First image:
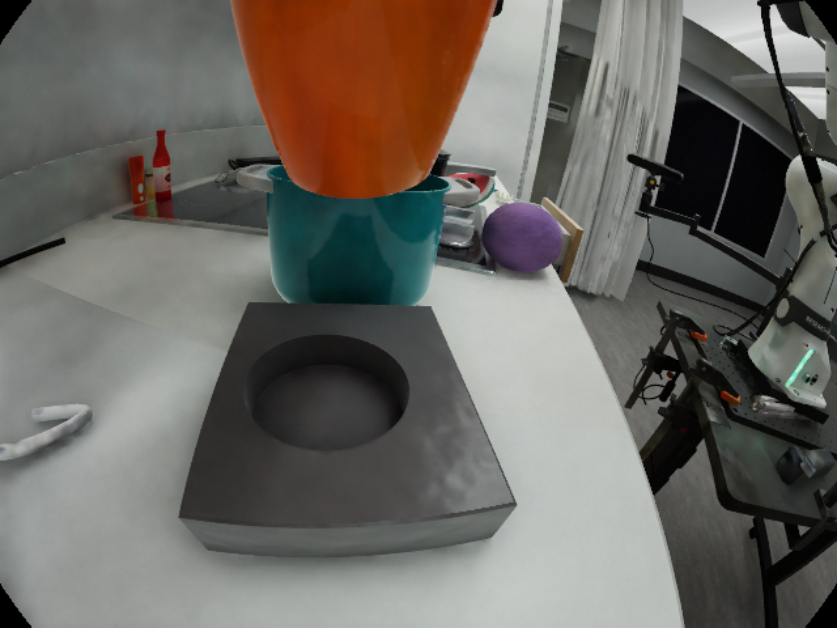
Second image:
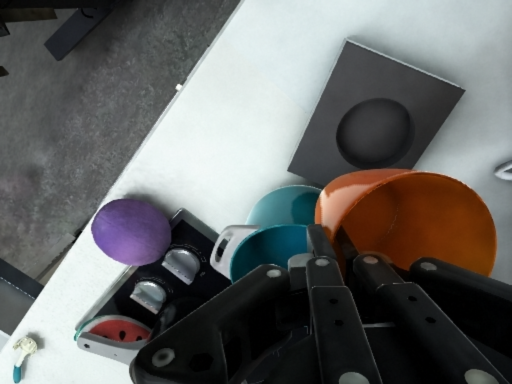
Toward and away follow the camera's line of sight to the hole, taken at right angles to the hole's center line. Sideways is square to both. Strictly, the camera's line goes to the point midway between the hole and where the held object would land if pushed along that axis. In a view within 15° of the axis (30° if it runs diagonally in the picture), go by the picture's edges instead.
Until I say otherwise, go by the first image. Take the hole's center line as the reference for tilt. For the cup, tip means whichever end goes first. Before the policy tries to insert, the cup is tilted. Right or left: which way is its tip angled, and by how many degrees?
Right, 6 degrees
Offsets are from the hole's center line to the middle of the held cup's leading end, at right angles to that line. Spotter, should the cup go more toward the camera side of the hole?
Yes
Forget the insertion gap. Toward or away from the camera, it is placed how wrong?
Too far away from the camera
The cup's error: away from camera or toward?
Away from the camera.
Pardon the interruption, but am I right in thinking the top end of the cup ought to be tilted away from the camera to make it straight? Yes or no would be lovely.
Yes
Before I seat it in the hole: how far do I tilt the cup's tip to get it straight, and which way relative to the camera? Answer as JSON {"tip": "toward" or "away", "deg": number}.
{"tip": "toward", "deg": 20}
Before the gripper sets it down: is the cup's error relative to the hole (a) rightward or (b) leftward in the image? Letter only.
a
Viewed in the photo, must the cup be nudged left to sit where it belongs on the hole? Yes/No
Yes
